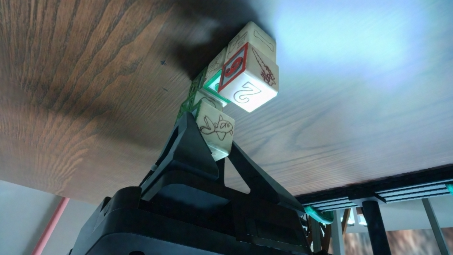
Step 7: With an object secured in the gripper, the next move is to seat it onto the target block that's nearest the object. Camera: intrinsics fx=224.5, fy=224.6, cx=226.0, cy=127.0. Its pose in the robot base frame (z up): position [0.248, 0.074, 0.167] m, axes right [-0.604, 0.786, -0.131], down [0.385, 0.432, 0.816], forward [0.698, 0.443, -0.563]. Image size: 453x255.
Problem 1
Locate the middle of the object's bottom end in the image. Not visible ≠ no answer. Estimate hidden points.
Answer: (207, 117)
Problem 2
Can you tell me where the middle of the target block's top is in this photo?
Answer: (225, 87)
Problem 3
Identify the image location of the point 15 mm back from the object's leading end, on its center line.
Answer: (203, 134)
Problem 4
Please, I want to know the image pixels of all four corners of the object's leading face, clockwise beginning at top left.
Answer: (181, 116), (201, 98), (235, 118), (212, 133)
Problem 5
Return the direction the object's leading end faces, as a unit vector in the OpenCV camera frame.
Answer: [0.14, -0.82, 0.56]
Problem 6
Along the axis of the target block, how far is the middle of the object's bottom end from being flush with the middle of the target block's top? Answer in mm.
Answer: 37.8 mm
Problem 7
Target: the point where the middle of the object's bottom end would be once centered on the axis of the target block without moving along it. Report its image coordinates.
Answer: (218, 123)
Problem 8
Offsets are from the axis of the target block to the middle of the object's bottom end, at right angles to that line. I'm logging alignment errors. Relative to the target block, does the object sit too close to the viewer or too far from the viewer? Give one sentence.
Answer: It sits too close to the viewer.
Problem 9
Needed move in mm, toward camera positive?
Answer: -4.0 mm
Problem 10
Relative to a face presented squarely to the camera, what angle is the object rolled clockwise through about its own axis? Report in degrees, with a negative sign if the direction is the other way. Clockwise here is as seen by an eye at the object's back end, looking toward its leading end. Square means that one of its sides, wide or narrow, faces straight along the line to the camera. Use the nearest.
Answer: +27
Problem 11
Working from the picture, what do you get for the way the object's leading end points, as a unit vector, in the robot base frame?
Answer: [-0.01, 0.00, -1.00]
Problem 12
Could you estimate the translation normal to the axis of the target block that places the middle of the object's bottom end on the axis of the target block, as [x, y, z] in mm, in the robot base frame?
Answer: [-0.7, 9.8, 0.0]
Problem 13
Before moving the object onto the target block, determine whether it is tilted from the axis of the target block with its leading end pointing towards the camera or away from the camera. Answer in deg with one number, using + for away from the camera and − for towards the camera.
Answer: 0
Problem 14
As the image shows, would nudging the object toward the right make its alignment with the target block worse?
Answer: No
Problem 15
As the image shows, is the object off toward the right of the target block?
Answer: No
